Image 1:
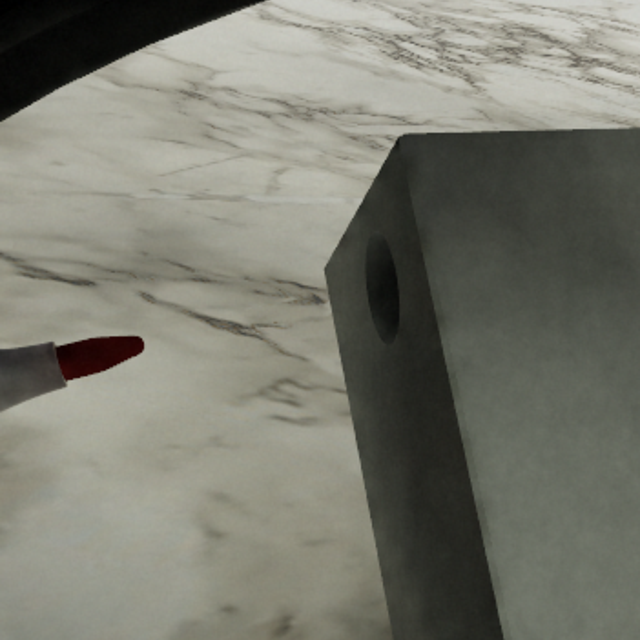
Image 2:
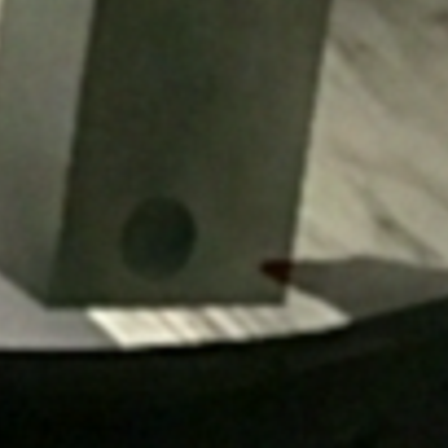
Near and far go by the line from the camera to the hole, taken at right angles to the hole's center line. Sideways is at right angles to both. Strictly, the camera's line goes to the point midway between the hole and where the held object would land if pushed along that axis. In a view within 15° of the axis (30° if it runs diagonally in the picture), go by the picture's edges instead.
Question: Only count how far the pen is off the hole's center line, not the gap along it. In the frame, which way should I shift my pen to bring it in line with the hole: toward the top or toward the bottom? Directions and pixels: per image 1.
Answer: top

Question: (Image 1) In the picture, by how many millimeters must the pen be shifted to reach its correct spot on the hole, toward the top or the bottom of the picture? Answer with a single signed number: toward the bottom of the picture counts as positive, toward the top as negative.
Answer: -2.8 mm

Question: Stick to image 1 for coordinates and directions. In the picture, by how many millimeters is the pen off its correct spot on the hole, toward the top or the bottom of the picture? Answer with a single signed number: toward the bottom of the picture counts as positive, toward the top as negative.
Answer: +2.8 mm

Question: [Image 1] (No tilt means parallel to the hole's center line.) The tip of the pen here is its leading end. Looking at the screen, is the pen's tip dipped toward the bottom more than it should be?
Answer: No

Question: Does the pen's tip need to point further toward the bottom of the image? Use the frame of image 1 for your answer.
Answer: Yes

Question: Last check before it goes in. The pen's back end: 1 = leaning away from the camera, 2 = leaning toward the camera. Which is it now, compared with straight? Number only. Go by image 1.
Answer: 1
